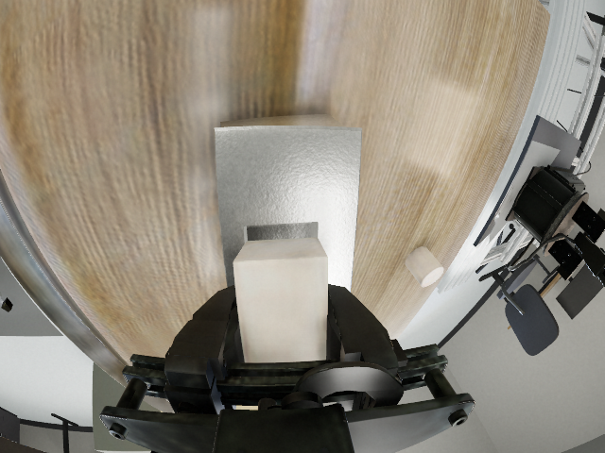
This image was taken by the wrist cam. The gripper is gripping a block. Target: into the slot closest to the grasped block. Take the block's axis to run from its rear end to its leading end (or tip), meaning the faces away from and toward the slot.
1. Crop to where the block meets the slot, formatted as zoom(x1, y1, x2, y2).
zoom(150, 150, 360, 360)
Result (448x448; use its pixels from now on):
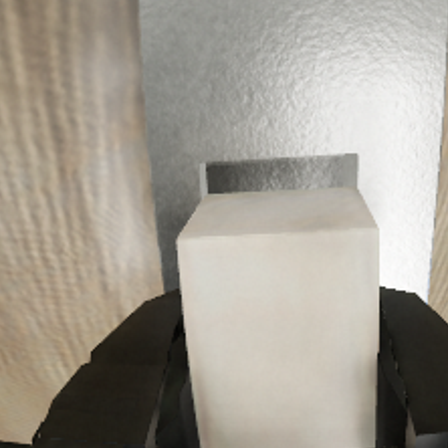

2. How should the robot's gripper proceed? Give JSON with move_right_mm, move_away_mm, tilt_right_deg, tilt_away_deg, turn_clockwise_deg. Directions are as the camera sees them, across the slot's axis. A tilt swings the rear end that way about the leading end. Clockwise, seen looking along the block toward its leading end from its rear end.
{"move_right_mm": 0.3, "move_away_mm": -4.8, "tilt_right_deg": 4, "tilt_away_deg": 12, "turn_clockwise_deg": 1}

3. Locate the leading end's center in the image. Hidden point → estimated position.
(287, 334)

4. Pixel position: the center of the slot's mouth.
(282, 296)

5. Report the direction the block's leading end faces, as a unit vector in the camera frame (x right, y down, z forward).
[-0.05, -0.15, 0.99]

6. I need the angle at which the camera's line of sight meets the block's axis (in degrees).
25°

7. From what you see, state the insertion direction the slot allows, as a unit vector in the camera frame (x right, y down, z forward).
[-0.14, -0.34, 0.93]

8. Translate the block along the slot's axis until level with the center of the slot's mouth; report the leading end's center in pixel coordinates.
(284, 315)
